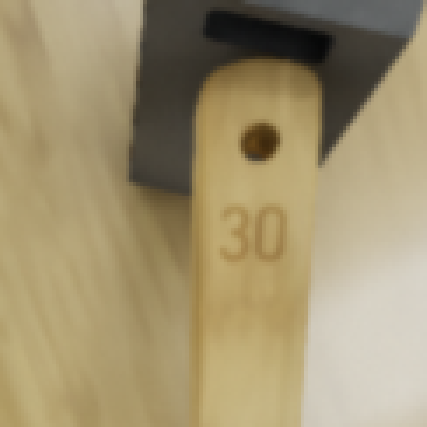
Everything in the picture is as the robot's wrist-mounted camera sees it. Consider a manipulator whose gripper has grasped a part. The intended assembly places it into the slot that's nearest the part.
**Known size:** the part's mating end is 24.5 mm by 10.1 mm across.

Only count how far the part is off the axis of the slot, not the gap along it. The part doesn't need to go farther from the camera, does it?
No, it doesn't.
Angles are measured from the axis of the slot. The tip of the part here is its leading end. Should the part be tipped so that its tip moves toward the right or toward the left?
Its tip should move toward the right.
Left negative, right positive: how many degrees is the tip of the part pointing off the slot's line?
-13°
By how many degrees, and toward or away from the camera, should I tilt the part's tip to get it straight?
12 degrees, toward the camera.
